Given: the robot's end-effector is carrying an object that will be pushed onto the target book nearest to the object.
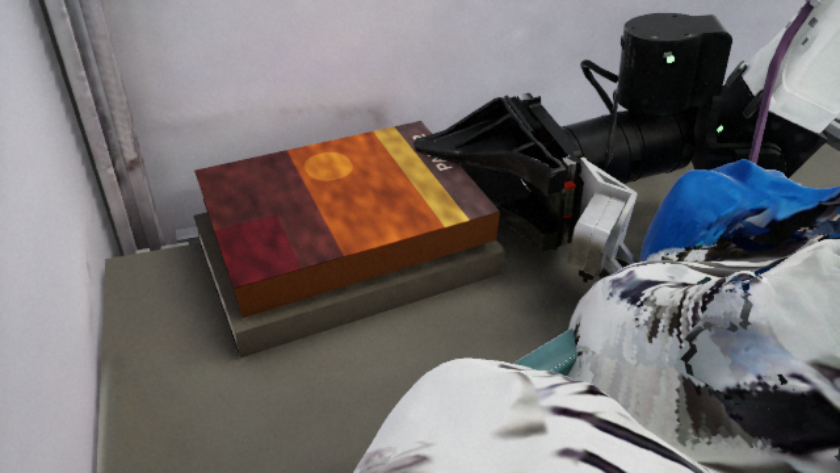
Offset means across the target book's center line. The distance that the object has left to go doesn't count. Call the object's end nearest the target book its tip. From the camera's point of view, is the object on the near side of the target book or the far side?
The far side.

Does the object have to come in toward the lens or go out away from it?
in

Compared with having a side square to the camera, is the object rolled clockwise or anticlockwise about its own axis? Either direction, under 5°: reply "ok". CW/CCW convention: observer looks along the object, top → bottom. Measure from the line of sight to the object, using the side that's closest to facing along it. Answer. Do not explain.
anticlockwise

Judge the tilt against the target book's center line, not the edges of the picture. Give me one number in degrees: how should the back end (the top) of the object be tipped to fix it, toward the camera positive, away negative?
-1.8°

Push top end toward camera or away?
away

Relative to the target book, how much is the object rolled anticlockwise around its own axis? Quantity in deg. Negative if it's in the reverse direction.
-1.4

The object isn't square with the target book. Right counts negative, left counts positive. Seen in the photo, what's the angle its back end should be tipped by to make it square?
-1.8°

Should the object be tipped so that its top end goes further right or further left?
right
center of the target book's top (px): [348, 232]
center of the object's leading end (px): [345, 219]
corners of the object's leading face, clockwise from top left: [202, 199], [420, 148], [496, 239], [242, 318]
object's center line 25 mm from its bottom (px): [344, 192]
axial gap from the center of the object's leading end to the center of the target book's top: 7.0 mm
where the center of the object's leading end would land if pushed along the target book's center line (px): [346, 226]
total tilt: 2.5°
